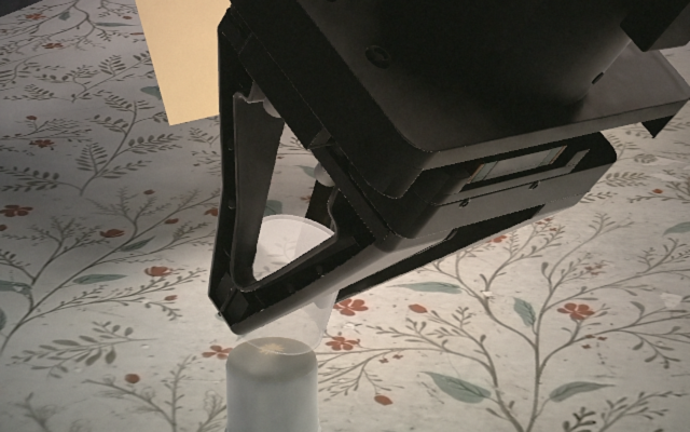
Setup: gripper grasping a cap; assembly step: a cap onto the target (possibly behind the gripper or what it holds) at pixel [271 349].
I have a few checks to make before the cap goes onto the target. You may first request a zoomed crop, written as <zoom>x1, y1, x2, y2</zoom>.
<zoom>190, 170, 390, 370</zoom>
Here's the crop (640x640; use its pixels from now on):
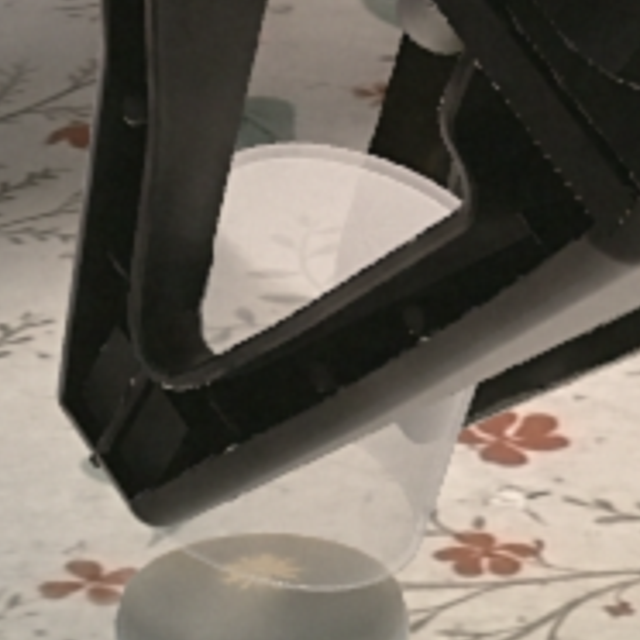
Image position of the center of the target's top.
(261, 572)
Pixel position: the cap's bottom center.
(266, 490)
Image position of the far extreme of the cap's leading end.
(272, 402)
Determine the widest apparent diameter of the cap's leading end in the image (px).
326
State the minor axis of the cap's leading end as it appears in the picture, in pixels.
176
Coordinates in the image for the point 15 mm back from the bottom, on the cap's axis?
(320, 336)
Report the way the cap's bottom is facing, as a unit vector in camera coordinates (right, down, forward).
[-0.30, 0.83, 0.46]
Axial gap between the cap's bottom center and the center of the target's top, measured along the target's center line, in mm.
5.9 mm
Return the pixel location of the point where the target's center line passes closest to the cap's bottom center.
(259, 505)
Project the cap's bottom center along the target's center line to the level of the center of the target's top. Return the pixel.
(267, 557)
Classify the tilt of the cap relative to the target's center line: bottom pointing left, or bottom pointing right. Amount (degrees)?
17 deg left
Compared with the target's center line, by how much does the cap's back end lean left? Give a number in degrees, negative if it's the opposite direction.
-17
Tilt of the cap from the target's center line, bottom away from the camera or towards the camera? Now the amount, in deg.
9 deg away
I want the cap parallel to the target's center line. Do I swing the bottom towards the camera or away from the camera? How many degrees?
9 deg towards
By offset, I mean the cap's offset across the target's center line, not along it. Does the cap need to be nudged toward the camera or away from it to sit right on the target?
Toward it
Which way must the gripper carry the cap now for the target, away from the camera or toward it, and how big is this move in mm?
Toward the camera, 2.7 mm.
